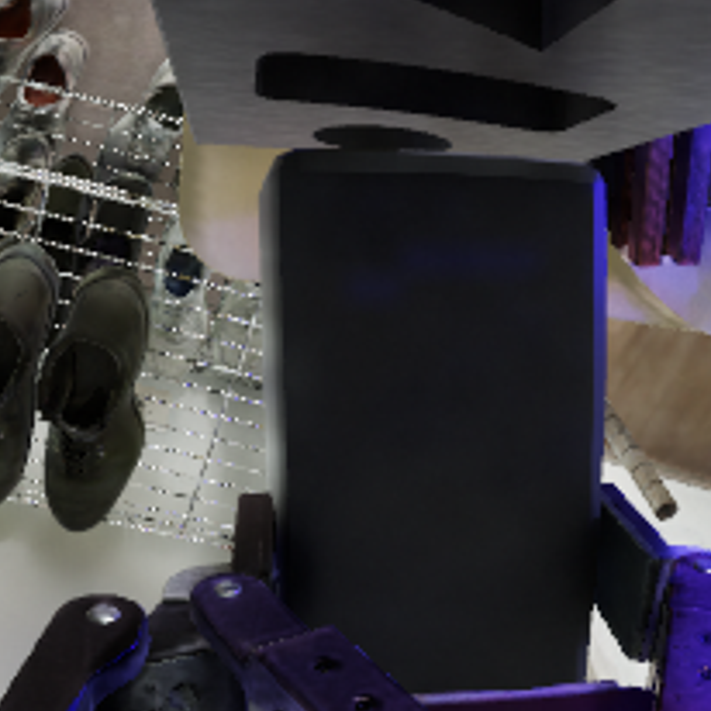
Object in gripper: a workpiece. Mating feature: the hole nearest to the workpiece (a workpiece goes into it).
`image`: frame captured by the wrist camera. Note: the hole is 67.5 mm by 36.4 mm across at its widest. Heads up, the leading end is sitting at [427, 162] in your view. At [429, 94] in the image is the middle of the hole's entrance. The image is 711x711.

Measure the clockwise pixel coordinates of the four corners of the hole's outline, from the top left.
[257, 50], [628, 103], [554, 135], [253, 98]

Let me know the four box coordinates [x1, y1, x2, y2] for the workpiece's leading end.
[263, 144, 603, 181]

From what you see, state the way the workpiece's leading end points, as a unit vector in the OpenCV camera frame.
[-0.02, -0.98, -0.20]

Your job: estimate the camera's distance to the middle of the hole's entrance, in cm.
16.0 cm

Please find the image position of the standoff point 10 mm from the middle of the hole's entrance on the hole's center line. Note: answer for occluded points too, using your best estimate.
[426, 142]

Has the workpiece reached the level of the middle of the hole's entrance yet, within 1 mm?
No

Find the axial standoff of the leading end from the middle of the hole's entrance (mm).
13.4 mm

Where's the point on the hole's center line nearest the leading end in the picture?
[425, 159]

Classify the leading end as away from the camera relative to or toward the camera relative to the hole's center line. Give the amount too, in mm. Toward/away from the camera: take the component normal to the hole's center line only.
Unclear from this view: probably between 5.0 mm toward and 7.0 mm away. A closer look or another angle would help.

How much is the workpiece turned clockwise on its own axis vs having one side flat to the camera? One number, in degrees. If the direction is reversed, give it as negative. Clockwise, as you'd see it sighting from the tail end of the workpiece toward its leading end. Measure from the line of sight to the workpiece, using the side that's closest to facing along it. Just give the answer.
+17

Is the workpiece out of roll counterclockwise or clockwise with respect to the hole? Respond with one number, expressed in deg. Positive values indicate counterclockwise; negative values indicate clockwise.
-3

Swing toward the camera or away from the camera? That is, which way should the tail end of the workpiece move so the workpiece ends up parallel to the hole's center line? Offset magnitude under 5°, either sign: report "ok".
ok

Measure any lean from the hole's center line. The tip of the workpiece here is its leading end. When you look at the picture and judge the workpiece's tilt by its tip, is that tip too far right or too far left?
The tip is too far left.

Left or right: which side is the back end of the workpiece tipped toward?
Right

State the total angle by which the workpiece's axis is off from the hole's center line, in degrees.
5°
